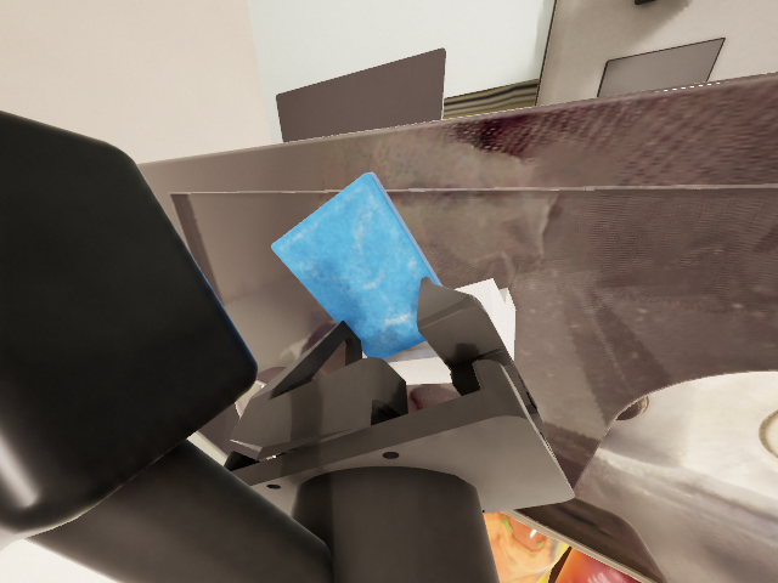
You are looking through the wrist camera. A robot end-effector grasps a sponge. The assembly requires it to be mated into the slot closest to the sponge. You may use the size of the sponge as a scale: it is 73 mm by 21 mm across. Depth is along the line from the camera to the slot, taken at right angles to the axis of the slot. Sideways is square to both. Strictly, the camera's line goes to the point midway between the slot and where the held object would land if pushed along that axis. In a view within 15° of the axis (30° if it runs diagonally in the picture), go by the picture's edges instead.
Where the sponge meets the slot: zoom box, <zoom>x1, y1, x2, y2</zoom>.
<zoom>230, 140, 530, 440</zoom>
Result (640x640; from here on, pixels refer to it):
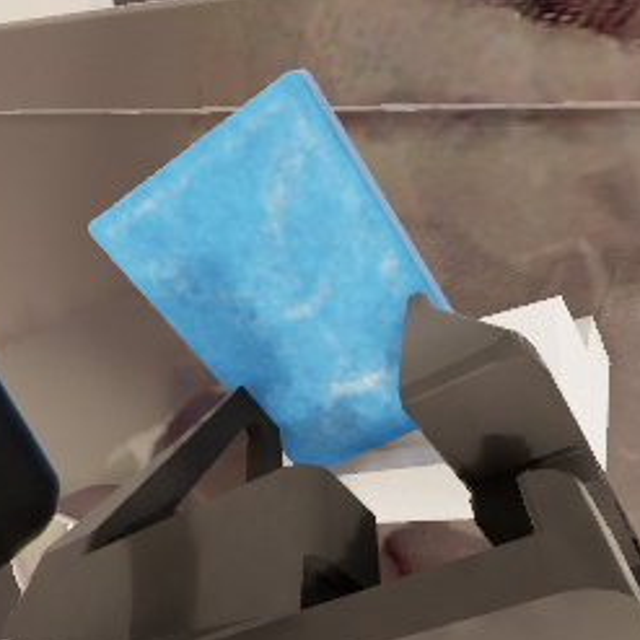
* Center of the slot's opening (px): (391, 420)
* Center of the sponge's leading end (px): (393, 422)
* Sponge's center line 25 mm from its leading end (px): (355, 370)
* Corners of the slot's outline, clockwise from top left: (319, 410), (499, 372), (494, 435), (298, 462)
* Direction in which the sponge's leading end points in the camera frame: [0.54, 0.76, 0.36]
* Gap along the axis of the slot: 1 mm
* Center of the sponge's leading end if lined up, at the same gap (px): (390, 419)
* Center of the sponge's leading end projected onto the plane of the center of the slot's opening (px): (394, 423)

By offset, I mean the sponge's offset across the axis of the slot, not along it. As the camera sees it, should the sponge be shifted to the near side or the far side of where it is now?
the far side

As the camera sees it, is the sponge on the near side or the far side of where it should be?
the near side

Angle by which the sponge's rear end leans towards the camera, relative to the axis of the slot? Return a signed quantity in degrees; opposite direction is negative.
-4

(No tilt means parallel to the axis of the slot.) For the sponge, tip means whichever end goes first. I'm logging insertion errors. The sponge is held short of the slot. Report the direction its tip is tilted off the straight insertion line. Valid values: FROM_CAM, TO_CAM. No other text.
TO_CAM

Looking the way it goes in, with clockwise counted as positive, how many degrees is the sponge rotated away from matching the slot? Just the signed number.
-18
